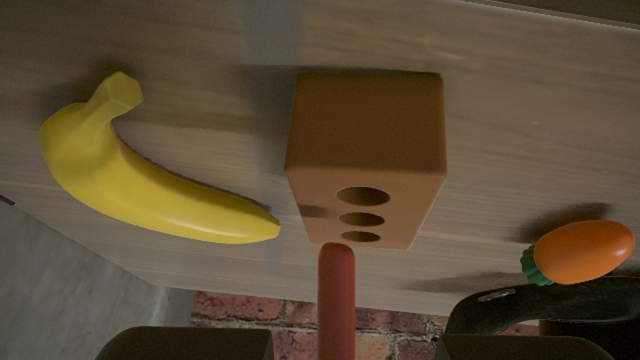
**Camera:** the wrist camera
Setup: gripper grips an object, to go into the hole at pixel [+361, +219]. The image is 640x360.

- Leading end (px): [336, 244]
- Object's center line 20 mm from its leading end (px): [332, 293]
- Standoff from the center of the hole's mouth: 13 mm
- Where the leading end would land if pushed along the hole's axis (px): [338, 213]
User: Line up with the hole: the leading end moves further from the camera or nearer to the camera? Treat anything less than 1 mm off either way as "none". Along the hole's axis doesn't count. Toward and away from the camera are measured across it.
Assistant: Further
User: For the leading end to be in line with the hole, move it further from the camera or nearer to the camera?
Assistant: Further
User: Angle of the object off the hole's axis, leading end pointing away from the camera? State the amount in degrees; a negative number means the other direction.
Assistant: +2
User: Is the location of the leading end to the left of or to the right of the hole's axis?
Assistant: Left
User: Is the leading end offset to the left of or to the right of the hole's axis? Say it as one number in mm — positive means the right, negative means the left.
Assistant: -10
